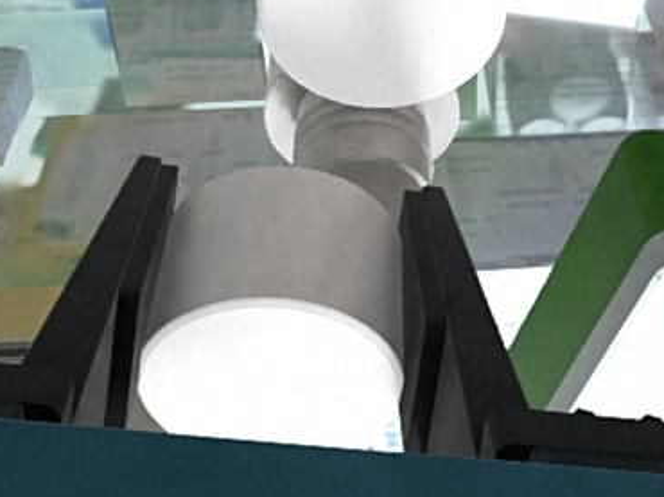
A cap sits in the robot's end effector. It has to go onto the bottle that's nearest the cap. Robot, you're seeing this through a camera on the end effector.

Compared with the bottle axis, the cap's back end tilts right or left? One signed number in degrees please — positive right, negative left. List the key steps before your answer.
Leading end at x=284, y=249
20 mm back along its center line: x=273, y=352
If it were straight, that would be at x=277, y=353
The difference has a component of 3.7 px left
At about 6.46 px/mm, that's 3.7 / 6.46 = 0.6 mm
Its back end leans asin(0.6 / 20) = 2° that way, so its leading end points right
Final answer: -2
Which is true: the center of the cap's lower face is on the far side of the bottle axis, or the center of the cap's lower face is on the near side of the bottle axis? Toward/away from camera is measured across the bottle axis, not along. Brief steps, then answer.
Leading end at x=284, y=249, bottle at x=363, y=204
Gap along the axis ≈ 16.0 mm
Pushed straight on, it lands at x=288, y=179
Its miss has a component of 24.8 px to the near side
Scale that way ≈ 3.77 px/mm
Offset = 24.8 / 3.77 = 6.6 mm
Final answer: Near side
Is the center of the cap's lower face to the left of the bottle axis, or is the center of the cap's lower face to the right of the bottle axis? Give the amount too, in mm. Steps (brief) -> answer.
Leading end at x=284, y=249, bottle at x=363, y=204
Gap along the axis ≈ 16.0 mm
Pushed straight on, it lands at x=288, y=179
Its miss has a component of 74.9 px left
Scale that way ≈ 5.38 px/mm
Offset = 74.9 / 5.38 = 13.9 mm
Final answer: Left, 13.9 mm
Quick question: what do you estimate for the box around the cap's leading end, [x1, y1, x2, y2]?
[166, 164, 401, 325]
